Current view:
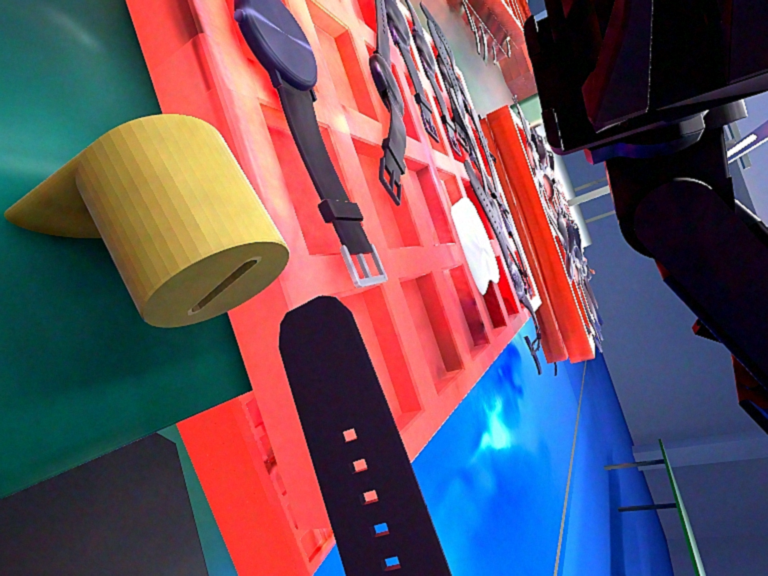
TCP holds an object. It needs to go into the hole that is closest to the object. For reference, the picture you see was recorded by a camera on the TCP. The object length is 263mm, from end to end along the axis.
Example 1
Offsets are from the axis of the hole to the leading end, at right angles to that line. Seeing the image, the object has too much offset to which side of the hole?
The right

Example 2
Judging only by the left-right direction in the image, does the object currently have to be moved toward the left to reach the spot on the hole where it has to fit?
Yes

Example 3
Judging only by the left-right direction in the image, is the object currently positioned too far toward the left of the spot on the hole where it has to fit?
No

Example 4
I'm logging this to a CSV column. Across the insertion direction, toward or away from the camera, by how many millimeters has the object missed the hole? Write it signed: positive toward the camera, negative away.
6.4

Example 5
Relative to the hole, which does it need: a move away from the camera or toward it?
away

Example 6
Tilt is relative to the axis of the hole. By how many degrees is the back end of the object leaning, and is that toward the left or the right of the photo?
11°, toward the left.

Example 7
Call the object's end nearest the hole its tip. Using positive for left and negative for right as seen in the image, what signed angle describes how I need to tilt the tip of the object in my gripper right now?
11°

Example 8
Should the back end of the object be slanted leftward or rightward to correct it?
It should be slanted rightward.
